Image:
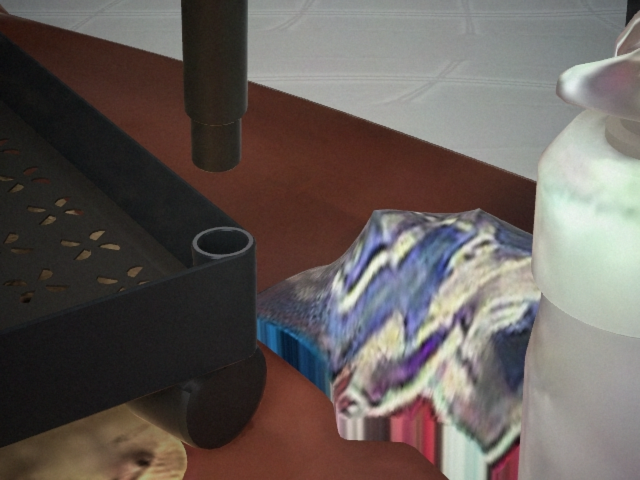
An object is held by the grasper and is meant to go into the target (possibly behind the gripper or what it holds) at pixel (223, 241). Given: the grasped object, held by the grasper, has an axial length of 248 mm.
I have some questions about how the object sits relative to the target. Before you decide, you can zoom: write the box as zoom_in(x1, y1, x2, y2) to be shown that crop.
zoom_in(10, 0, 360, 350)
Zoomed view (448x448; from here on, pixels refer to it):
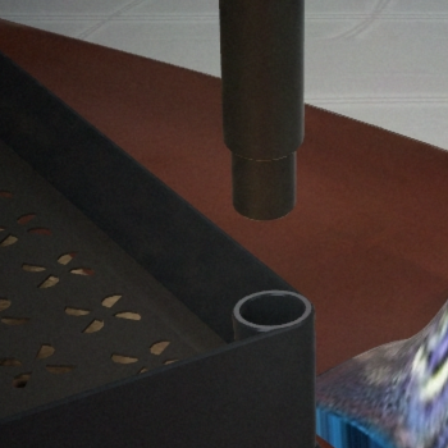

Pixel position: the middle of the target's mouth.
(272, 309)

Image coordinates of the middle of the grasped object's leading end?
(264, 203)

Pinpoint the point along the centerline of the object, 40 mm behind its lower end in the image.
(262, 43)

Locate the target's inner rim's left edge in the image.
(240, 311)

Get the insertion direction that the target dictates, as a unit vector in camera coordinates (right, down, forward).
[0.02, 0.87, 0.49]

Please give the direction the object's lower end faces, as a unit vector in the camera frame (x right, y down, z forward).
[-0.04, 0.76, 0.65]

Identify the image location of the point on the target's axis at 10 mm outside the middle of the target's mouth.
(270, 269)

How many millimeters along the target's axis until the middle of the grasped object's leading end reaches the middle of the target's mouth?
26.2 mm

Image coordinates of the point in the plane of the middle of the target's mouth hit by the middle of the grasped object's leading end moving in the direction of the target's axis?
(270, 310)

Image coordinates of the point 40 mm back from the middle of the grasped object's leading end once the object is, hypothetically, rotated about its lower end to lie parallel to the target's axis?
(252, 26)

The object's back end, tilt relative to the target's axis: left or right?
right

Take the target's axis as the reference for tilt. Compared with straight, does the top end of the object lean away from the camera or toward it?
toward

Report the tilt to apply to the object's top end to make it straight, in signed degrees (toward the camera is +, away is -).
-11°
